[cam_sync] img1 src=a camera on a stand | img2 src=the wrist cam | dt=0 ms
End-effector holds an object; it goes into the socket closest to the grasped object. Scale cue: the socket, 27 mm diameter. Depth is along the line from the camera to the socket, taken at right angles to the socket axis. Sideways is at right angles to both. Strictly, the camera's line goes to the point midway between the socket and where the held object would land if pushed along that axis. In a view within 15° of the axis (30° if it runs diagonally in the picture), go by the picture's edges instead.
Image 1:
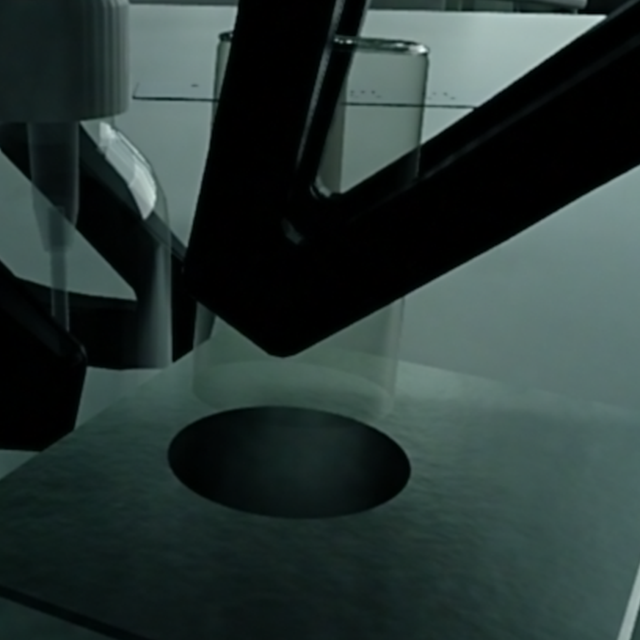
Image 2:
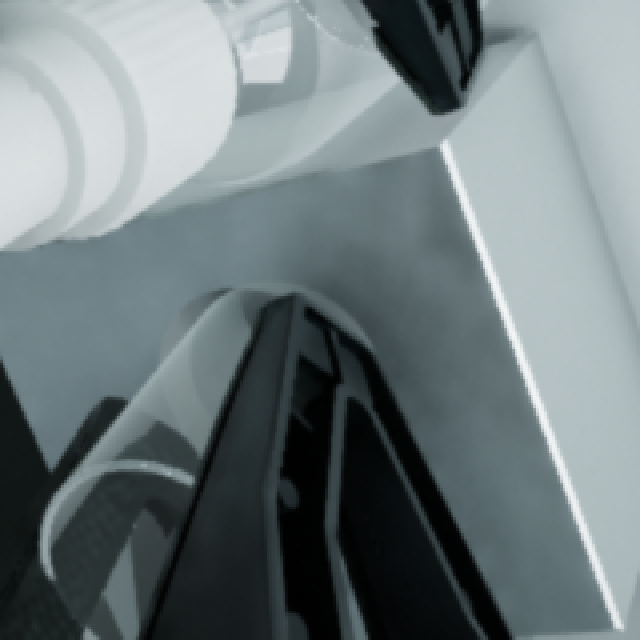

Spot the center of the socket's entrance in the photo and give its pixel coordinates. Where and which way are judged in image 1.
(288, 456)
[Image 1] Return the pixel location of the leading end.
(291, 391)
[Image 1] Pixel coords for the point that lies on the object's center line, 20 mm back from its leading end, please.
(306, 224)
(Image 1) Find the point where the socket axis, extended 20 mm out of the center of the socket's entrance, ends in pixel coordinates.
(297, 287)
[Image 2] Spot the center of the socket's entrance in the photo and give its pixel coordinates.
(256, 387)
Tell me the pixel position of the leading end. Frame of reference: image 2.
(283, 374)
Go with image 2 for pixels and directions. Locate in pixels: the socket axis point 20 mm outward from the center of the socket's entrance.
(184, 474)
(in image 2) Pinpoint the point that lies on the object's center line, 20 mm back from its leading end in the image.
(226, 460)
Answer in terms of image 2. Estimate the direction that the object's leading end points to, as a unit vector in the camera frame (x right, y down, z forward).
[0.30, -0.29, 0.91]
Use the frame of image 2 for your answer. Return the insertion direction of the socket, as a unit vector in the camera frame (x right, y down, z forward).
[0.39, -0.32, 0.87]
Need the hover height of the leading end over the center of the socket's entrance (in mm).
4.5
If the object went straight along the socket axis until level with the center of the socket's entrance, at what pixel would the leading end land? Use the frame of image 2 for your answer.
(297, 356)
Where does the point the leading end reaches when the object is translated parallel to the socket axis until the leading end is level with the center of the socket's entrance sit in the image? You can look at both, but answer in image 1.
(289, 426)
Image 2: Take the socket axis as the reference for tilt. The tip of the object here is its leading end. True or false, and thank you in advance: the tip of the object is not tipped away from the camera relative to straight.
False
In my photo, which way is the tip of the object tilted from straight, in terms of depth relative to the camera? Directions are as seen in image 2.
Away from the camera
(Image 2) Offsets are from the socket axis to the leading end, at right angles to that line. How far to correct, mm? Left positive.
1.5 mm
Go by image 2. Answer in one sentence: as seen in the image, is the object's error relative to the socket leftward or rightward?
Its error is rightward.
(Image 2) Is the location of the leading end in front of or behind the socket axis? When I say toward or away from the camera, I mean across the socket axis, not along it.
In front
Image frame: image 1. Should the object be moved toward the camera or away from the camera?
toward the camera
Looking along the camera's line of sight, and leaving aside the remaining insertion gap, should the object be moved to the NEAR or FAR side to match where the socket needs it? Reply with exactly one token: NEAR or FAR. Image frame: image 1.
NEAR
